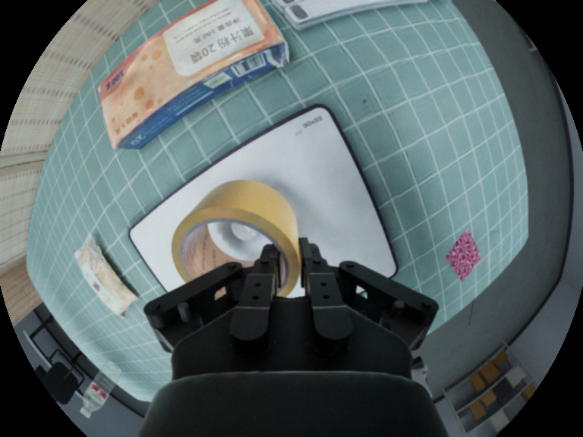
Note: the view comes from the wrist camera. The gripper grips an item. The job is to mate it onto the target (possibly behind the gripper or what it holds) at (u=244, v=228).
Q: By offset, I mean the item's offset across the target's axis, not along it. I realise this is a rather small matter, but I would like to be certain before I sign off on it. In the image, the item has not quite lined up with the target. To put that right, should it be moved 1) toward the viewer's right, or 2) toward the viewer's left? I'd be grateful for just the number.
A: 2

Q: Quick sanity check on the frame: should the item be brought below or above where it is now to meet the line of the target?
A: Below

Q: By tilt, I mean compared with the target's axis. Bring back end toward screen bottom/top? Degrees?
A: Toward screen top, 11°

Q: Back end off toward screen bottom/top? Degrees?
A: Toward screen bottom, 11°

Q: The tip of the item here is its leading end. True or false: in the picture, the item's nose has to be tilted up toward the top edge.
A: False
